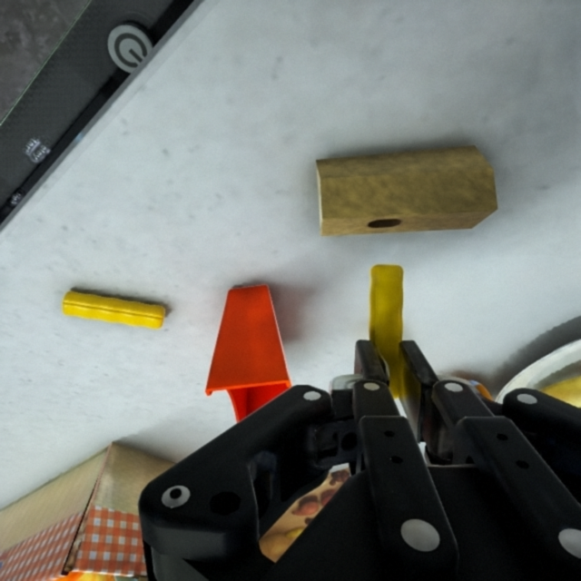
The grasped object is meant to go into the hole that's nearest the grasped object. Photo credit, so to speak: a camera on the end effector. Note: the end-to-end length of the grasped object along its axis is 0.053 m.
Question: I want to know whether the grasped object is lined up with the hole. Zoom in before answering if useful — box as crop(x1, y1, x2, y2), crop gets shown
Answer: crop(290, 150, 520, 380)
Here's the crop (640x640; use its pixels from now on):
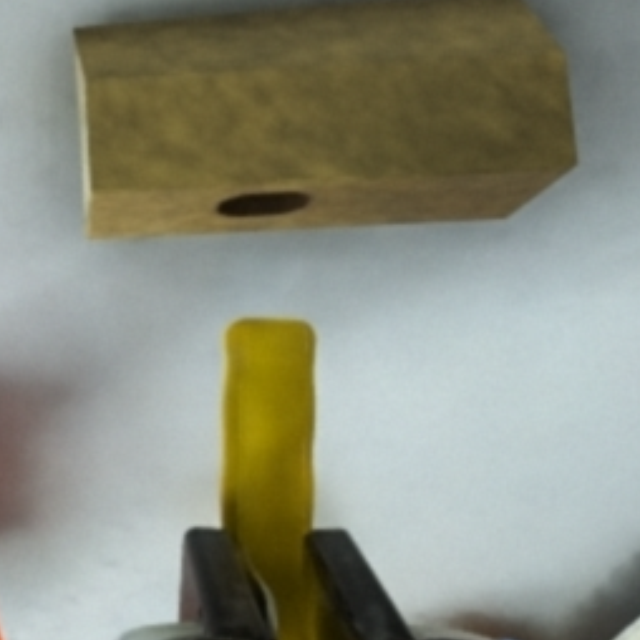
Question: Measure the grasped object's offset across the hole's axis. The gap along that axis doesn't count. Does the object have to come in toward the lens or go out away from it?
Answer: out
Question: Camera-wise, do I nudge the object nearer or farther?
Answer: farther
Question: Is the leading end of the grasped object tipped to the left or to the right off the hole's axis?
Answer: Right
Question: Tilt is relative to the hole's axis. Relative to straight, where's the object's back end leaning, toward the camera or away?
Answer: It's leaning away from the camera.
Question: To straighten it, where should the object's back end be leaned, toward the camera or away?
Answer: It should be leaned toward the camera.
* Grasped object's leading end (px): x=268, y=319
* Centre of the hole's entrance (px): x=263, y=204
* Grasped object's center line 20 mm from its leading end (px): x=266, y=457
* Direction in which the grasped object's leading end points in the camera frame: [0.02, -1.00, 0.02]
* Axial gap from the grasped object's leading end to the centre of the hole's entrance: 0.0196 m
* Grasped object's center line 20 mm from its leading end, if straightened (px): x=278, y=456
